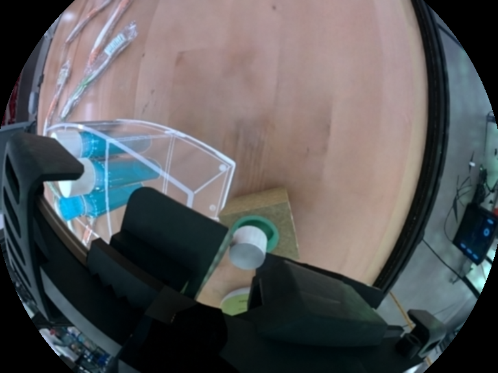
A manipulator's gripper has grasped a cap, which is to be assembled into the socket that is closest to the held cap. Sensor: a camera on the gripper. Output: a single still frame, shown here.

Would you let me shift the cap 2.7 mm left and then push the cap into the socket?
No. That move goes the wrong way. Move the cap 2.7 mm right. Then slide it straight in.

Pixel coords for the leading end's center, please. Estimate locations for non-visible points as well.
(249, 240)

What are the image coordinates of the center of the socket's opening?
(254, 237)

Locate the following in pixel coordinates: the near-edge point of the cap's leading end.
(253, 226)

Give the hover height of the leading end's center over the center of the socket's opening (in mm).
7.6

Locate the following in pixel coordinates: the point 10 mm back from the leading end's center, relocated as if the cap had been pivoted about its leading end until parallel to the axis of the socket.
(247, 248)

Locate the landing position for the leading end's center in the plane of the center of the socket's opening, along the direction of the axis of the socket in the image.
(251, 234)

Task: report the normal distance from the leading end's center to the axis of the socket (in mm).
3.2
